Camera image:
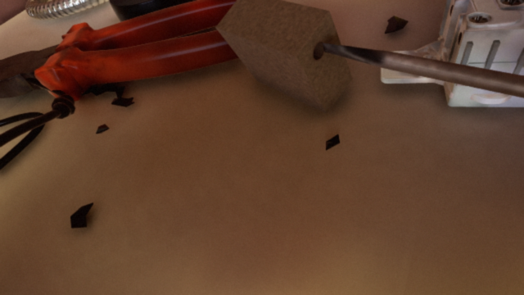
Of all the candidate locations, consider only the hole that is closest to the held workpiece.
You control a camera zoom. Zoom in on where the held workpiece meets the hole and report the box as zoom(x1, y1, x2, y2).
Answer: zoom(280, 0, 430, 150)
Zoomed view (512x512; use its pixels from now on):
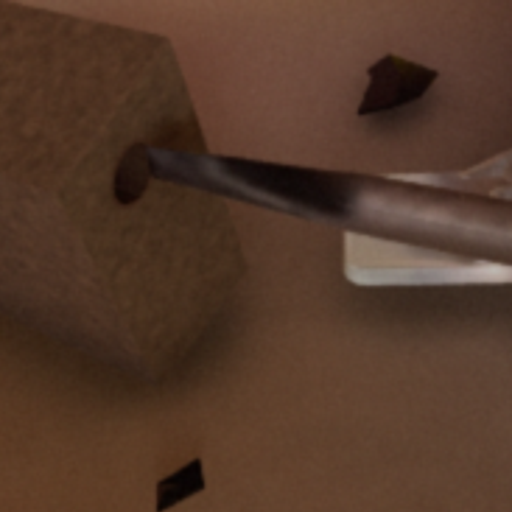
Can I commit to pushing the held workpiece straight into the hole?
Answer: No. Swing the held workpiece's back end 5° down in the image and 7° towards the camera, pivoting on its leading end. Move the held workpiece 1.4 mm down in the image and 1.4 mm away from the camera. Then push it straight in.
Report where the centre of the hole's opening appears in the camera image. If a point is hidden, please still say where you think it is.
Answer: (133, 173)
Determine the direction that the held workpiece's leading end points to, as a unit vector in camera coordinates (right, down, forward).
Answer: [-0.78, -0.35, 0.52]
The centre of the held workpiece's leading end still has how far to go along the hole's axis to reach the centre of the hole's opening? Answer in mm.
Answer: 2.3 mm
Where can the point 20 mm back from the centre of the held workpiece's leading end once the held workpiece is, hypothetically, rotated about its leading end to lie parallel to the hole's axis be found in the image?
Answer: (342, 223)
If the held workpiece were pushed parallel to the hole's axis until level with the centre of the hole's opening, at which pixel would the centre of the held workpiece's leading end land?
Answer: (131, 156)
